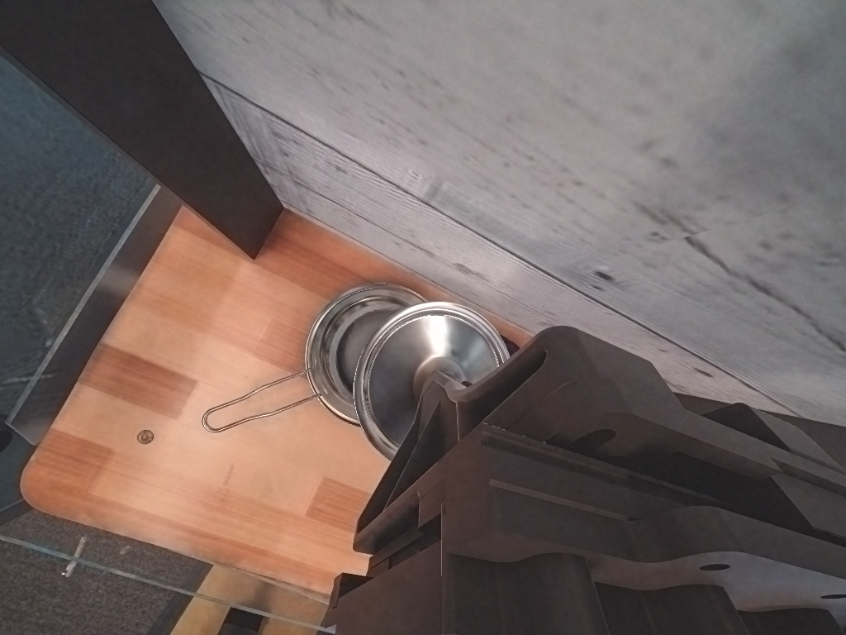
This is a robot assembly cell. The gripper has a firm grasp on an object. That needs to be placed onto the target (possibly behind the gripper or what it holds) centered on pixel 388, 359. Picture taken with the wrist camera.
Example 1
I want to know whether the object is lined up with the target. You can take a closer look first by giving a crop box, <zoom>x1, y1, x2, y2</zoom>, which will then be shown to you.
<zoom>320, 210, 620, 510</zoom>
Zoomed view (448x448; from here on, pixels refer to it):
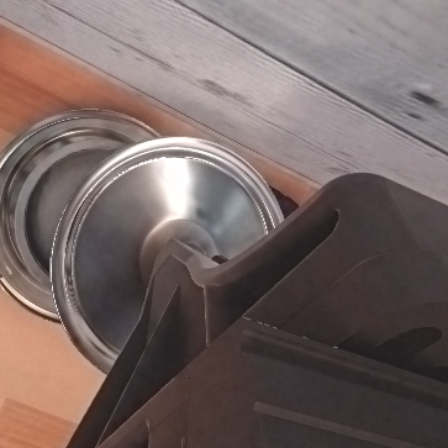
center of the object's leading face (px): [176, 259]
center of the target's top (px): [102, 223]
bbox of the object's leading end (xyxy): [67, 152, 272, 370]
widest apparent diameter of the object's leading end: 219 px
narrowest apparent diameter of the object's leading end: 203 px
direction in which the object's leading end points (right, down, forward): [-0.26, 0.04, 0.96]

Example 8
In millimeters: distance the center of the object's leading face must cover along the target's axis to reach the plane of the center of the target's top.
Unclear when looking along the axis: probably 6 to 25 mm. A side view would help.
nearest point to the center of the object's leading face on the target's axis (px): [104, 225]

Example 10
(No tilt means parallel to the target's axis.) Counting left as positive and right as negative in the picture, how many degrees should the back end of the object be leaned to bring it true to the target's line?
3.8°

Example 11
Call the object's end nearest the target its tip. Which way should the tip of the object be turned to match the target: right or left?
Right

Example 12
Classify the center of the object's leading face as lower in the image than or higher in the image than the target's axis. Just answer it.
lower

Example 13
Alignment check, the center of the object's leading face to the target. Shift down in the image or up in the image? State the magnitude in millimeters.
14 mm up
